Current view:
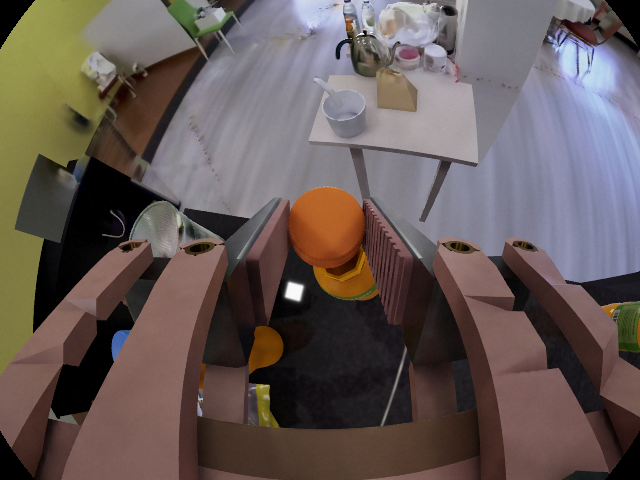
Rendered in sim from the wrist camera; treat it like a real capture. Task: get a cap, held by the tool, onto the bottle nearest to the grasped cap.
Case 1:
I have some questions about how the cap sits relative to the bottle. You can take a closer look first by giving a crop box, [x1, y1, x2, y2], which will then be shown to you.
[270, 160, 400, 290]
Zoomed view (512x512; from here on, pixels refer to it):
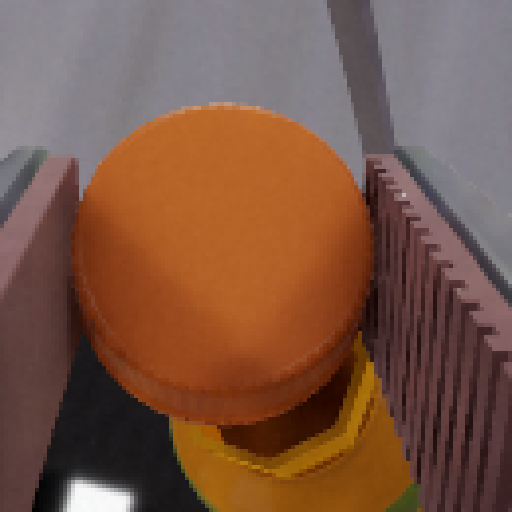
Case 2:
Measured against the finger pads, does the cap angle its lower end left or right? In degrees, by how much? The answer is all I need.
Right, 1°
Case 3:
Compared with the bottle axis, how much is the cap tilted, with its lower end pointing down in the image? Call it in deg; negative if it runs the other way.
-1
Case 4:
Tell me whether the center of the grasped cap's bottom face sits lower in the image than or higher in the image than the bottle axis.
Higher
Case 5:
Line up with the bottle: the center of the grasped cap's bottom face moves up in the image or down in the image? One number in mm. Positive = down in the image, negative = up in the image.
6
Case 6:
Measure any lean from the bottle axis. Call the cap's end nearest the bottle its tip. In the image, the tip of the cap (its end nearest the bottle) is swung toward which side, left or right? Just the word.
left
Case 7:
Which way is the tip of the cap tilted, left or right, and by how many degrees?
Left, 13 degrees
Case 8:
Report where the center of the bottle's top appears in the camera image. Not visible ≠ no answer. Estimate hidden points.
[264, 365]
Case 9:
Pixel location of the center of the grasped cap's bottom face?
[221, 284]
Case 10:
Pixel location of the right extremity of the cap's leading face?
[363, 283]
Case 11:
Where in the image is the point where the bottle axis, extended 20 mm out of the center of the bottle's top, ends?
[232, 332]
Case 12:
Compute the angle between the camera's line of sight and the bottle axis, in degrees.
15°
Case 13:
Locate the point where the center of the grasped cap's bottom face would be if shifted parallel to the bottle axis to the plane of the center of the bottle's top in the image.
[251, 319]
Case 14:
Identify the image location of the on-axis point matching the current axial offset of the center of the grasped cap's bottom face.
[236, 337]
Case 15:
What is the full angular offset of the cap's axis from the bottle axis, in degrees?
13°
